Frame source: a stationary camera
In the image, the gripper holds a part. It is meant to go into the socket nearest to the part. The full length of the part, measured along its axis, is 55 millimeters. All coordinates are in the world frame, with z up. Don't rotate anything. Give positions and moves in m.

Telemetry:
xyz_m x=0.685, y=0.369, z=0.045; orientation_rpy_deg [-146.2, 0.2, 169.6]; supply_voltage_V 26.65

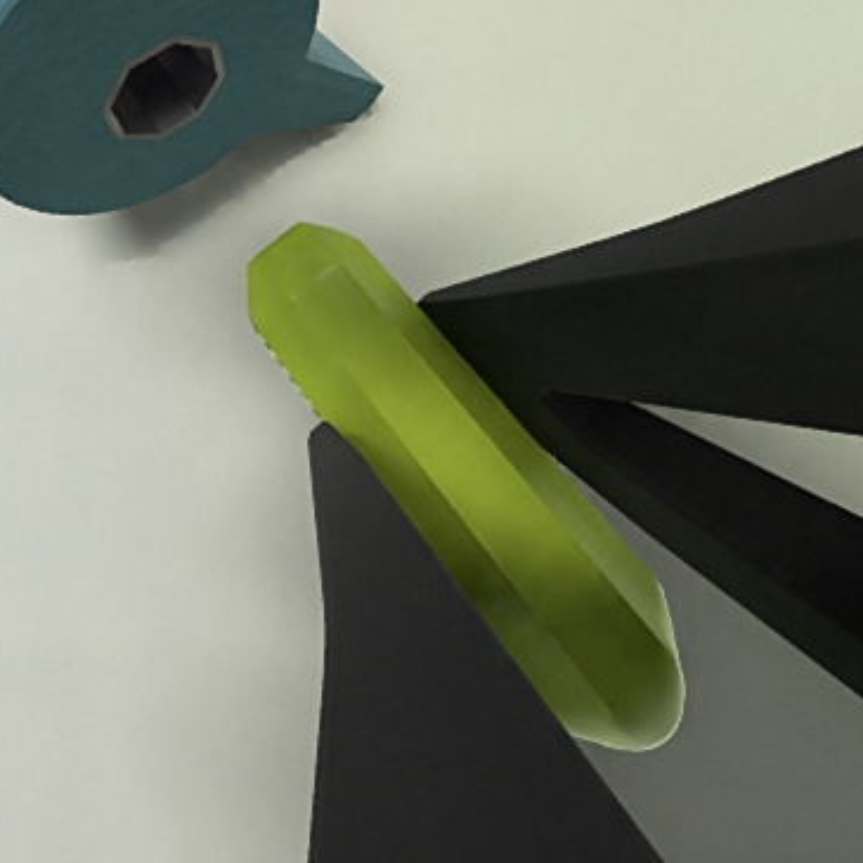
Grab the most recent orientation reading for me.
[-146.2, 0.2, 169.6]
